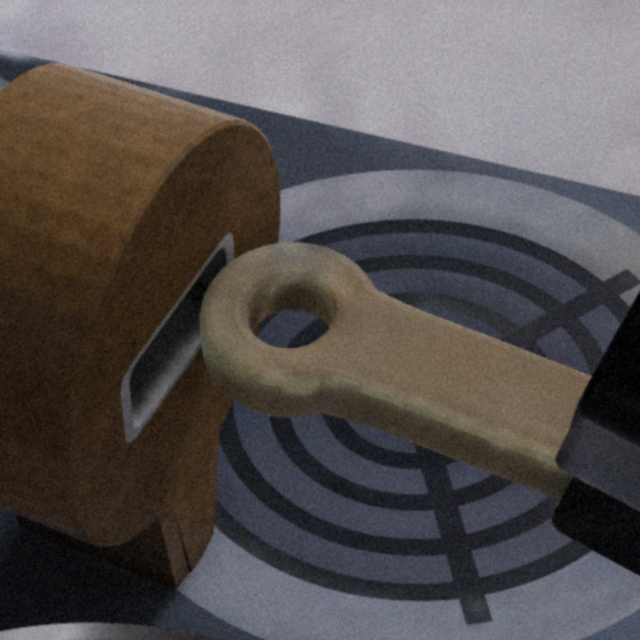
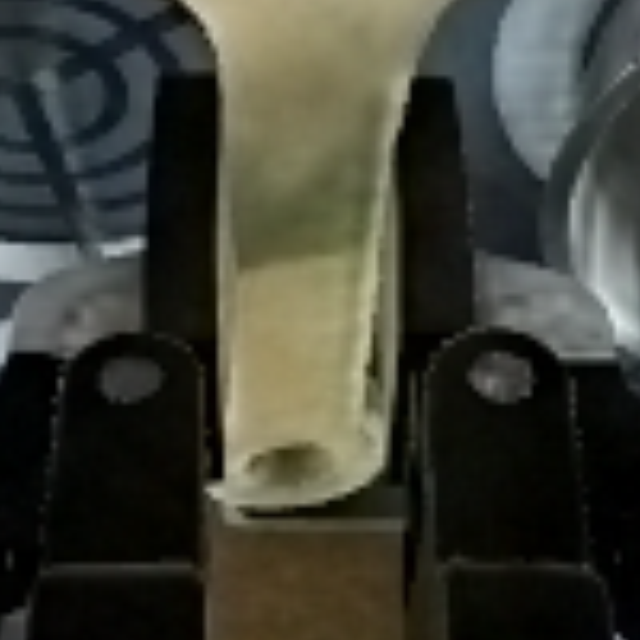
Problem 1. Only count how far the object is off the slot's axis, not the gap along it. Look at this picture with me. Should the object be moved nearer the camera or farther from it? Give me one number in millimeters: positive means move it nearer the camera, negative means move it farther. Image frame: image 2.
-1.9 mm

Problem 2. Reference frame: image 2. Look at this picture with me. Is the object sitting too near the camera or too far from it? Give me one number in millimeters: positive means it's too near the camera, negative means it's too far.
+1.9 mm

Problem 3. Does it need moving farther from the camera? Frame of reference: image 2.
Yes.

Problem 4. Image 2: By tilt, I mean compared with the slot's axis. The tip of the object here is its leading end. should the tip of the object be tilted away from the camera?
yes

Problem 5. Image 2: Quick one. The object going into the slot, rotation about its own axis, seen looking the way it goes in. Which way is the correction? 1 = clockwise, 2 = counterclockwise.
1

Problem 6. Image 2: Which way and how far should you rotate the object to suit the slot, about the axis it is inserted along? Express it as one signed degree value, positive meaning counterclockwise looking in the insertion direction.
-7°

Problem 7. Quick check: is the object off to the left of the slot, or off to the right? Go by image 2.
It's off to the left.

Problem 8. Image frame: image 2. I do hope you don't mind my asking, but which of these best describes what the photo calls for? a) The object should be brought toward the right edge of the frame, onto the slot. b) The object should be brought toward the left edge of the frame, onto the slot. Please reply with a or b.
a

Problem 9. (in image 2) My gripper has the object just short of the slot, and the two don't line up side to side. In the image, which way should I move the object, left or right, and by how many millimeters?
Right, 8.6 mm

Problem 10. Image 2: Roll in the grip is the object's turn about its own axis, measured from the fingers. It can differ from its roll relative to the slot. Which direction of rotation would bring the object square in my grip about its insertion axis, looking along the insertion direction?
Clockwise

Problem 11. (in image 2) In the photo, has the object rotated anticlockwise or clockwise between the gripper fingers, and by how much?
It has rotated 7° anticlockwise between the fingers.
